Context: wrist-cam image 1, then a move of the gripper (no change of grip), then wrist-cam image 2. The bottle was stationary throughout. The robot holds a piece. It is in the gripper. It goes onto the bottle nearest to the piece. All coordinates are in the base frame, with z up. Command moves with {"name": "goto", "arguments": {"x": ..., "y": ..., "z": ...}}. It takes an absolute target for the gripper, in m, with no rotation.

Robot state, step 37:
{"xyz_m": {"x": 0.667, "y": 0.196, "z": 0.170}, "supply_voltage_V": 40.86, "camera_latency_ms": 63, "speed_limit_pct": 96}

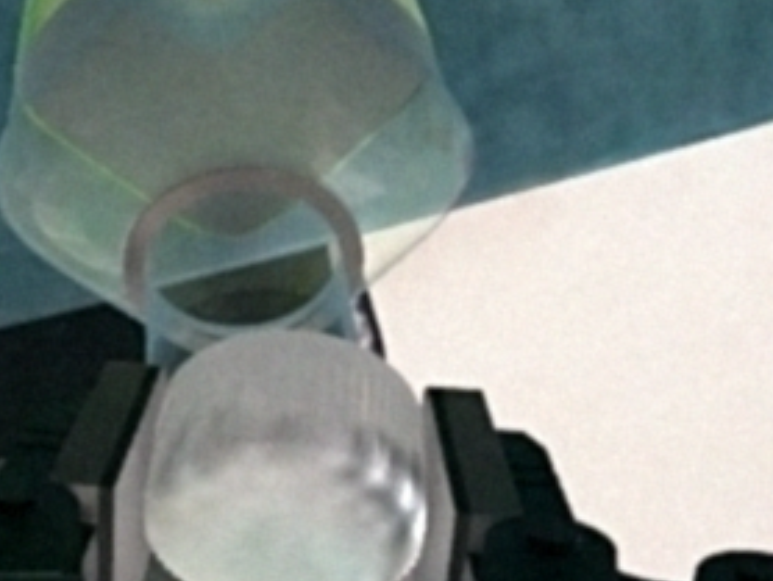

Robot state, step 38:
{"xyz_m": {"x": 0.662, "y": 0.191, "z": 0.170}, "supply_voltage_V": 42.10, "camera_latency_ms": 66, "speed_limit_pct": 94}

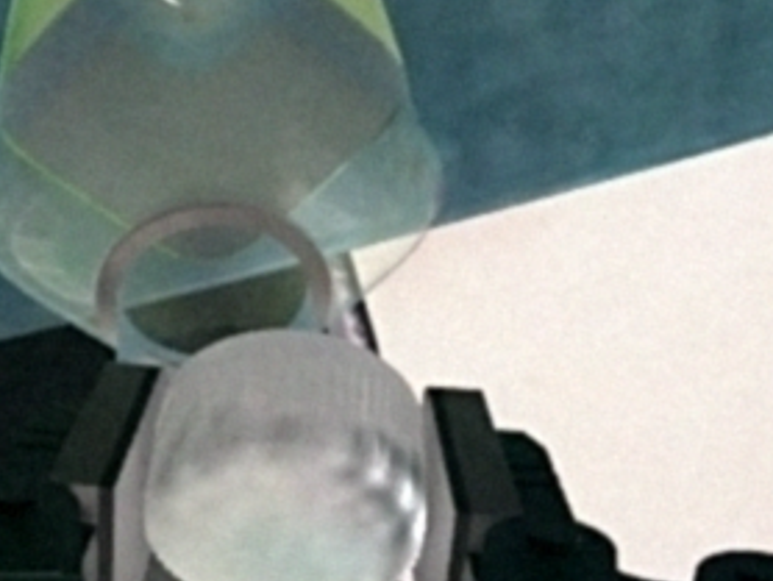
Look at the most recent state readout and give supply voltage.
42.10 V
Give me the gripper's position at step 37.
{"x": 0.667, "y": 0.196, "z": 0.170}
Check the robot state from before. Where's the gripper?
{"x": 0.662, "y": 0.191, "z": 0.170}
